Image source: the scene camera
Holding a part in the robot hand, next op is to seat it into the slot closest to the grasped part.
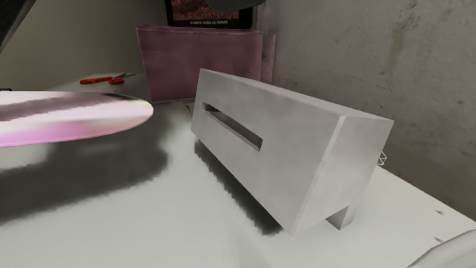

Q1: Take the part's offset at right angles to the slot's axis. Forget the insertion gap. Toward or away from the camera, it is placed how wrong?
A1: Too far away from the camera
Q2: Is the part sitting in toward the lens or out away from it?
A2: out
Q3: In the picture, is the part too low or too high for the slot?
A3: It's too high in the picture.
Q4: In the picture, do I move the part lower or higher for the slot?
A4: Move it lower in the picture.
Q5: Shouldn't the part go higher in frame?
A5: No
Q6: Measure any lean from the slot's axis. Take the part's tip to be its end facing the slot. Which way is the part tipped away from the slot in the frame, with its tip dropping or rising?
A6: rising
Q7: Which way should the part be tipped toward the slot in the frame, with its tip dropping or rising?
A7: dropping
